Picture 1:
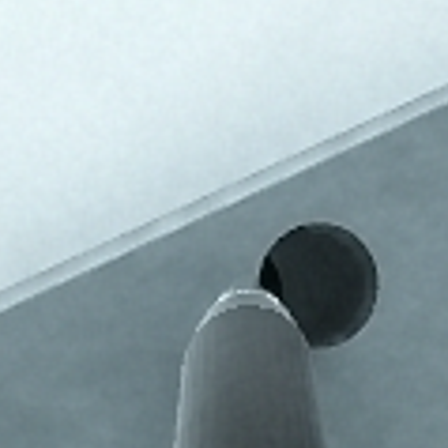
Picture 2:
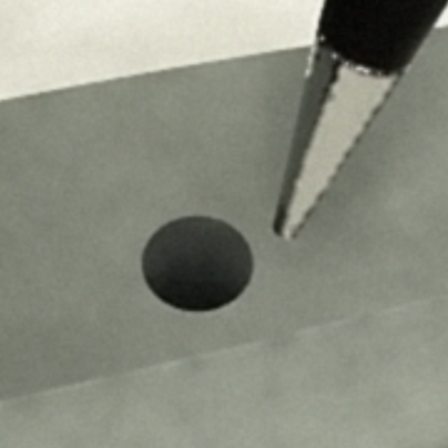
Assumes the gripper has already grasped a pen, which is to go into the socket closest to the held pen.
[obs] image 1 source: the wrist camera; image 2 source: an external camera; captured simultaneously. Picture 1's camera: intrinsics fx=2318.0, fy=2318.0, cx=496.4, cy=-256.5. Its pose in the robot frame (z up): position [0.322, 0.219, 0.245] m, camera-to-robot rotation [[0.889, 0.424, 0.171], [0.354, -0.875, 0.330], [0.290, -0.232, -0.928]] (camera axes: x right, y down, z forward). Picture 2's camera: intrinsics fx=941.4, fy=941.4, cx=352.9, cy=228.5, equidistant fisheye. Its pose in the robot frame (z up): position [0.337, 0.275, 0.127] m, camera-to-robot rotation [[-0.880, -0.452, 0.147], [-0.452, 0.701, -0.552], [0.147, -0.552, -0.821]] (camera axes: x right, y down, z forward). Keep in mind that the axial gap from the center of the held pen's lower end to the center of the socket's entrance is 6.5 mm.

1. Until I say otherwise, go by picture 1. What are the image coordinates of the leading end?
(245, 289)
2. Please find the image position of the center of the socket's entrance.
(318, 285)
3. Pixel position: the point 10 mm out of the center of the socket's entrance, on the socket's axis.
(346, 283)
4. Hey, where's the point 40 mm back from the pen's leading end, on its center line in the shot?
(249, 416)
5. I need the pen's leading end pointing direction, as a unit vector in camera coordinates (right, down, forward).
[-0.11, 0.04, 0.99]
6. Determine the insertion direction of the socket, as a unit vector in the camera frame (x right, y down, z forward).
[-0.29, 0.23, 0.93]
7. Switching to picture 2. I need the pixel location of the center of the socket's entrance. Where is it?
(197, 262)
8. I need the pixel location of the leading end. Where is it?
(284, 231)
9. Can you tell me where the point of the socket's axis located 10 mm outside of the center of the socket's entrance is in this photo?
(198, 197)
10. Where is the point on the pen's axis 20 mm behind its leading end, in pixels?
(366, 40)
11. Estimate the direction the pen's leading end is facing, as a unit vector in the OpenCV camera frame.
[-0.33, 0.67, 0.67]
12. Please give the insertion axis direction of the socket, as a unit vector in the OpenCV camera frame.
[-0.15, 0.55, 0.82]
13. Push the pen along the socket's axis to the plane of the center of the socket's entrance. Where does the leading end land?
(278, 271)
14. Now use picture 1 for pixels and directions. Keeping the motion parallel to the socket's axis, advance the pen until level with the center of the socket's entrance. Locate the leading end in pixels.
(230, 290)
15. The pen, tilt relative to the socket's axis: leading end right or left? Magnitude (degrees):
Right, 10 degrees
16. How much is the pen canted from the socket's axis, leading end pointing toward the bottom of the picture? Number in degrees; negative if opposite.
-12
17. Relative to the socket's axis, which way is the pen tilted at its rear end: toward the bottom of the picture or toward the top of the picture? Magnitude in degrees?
Down, 12 degrees
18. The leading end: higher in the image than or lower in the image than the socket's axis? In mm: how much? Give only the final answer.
Lower, 0.4 mm
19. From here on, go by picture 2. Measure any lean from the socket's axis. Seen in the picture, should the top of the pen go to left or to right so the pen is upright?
left
